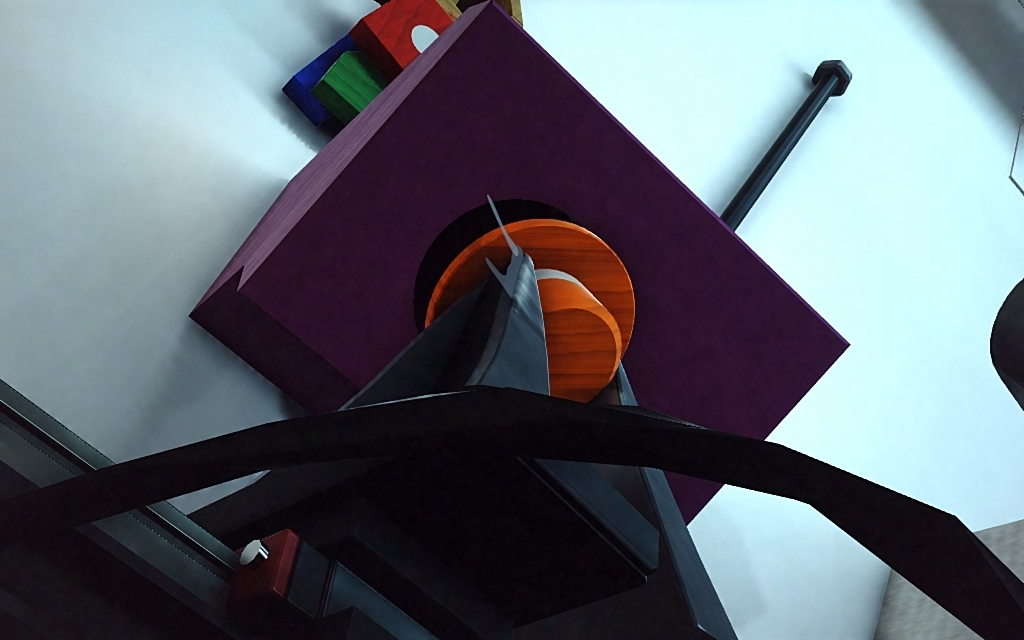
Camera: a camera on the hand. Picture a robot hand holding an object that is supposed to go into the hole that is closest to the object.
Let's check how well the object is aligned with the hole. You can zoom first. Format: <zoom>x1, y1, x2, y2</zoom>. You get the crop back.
<zoom>340, 120, 690, 470</zoom>
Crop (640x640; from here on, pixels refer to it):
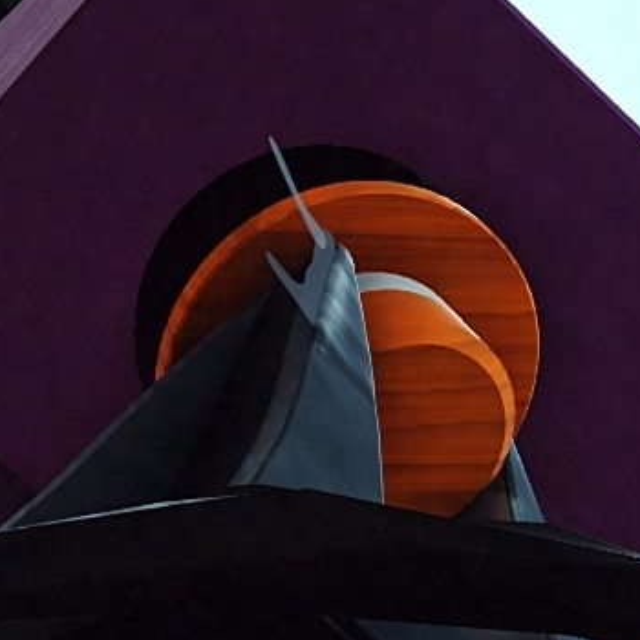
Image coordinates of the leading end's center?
[345, 366]
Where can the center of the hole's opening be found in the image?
[318, 328]
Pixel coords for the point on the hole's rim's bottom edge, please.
[317, 505]
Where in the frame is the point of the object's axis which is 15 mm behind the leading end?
[403, 436]
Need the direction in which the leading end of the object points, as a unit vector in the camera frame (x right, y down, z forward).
[-0.31, -0.40, 0.86]
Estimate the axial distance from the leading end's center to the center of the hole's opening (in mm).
19.1 mm
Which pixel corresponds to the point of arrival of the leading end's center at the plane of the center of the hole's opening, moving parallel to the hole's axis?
[309, 326]
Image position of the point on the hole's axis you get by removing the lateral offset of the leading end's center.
[355, 369]
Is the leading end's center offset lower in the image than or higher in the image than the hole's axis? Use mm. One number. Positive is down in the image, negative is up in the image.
-0.2
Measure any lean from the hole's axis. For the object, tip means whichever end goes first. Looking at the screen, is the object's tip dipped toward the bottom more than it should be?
No
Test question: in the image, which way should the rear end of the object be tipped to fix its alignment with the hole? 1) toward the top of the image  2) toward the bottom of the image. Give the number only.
1
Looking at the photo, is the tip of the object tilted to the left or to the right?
To the left.
